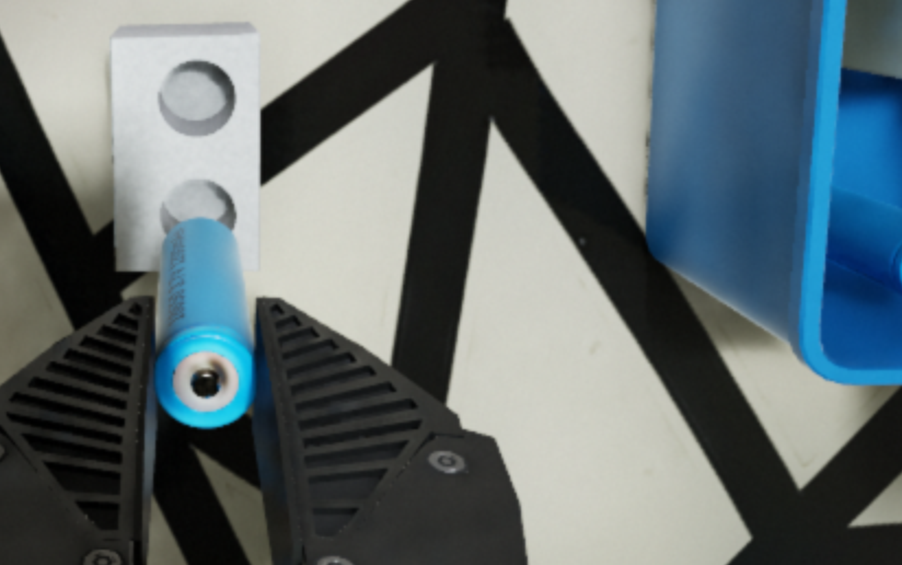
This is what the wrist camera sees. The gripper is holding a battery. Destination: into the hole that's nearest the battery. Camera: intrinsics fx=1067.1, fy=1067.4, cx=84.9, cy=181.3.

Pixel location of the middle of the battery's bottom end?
(200, 254)
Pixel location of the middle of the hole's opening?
(198, 215)
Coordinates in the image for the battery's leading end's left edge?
(160, 253)
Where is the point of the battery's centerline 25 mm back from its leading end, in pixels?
(201, 293)
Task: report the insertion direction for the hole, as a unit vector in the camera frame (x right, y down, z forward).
[0.09, -0.21, 0.97]
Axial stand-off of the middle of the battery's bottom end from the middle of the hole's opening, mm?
Can't tell exactly when looking along the axis: probably 11 to 39 mm. A look from the side would help.
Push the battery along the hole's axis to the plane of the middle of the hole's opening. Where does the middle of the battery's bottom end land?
(198, 226)
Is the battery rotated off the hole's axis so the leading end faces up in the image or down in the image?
Up
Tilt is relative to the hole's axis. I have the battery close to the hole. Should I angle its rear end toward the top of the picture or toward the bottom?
Top
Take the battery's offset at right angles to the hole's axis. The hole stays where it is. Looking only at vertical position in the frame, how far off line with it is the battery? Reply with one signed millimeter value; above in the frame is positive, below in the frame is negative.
-3 mm
